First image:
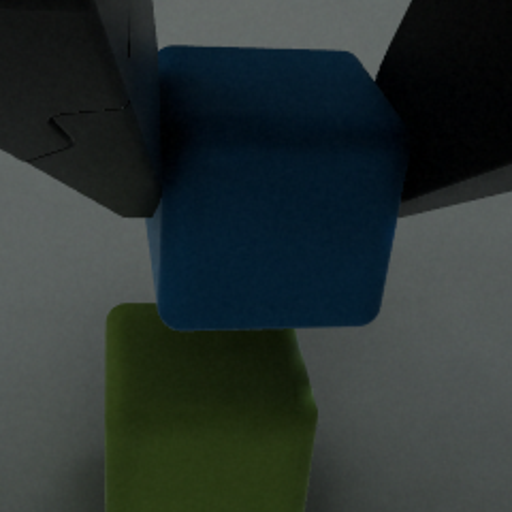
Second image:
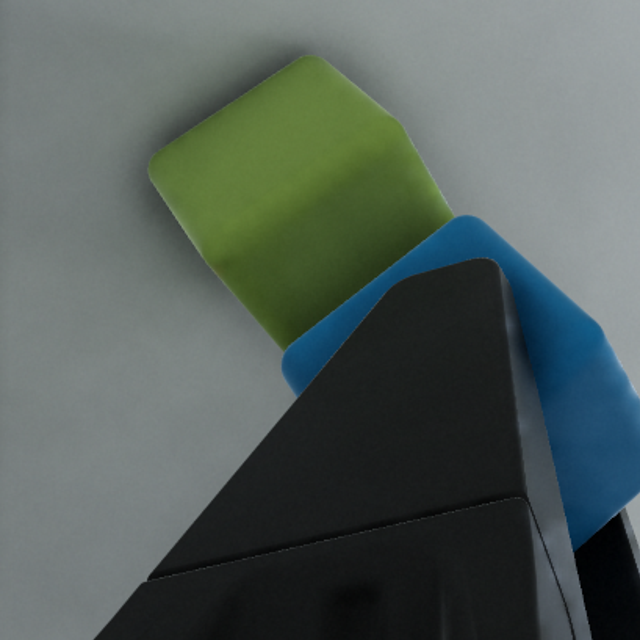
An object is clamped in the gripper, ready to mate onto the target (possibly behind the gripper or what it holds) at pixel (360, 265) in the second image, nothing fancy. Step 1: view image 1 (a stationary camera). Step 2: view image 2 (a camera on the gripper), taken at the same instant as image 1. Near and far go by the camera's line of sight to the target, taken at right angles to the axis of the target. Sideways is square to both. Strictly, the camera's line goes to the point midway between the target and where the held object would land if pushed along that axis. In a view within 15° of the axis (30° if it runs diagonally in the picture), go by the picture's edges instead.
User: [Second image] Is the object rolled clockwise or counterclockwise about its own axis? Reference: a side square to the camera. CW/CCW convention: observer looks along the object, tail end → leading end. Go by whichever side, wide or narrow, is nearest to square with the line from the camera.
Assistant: Clockwise
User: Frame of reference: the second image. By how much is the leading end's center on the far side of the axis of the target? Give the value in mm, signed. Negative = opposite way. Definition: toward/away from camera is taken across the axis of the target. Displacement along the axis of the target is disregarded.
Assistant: +5
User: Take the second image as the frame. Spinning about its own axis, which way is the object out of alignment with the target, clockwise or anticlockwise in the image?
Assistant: It's out anticlockwise.
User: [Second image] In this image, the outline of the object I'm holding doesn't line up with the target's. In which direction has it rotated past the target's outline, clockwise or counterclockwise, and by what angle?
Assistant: Counterclockwise, 2°.
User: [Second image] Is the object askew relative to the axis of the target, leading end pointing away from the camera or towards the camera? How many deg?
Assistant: Towards, 1 degree
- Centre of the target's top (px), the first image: (207, 348)
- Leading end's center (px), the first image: (255, 278)
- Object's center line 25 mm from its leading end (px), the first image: (274, 92)
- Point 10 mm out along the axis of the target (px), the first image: (211, 285)
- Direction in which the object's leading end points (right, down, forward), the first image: [-0.09, 0.84, 0.53]
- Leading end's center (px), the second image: (421, 344)
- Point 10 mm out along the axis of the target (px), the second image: (398, 307)
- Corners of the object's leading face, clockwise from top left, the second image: (266, 351), (462, 199), (547, 339), (385, 473)
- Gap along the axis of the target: 11 mm
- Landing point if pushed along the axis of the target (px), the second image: (379, 296)
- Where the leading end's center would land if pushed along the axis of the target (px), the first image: (248, 349)
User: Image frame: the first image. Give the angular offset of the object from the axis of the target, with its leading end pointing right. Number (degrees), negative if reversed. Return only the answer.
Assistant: -1
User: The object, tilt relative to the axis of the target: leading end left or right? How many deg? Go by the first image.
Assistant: Left, 1 degree
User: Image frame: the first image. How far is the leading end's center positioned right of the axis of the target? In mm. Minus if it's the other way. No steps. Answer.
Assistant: +5
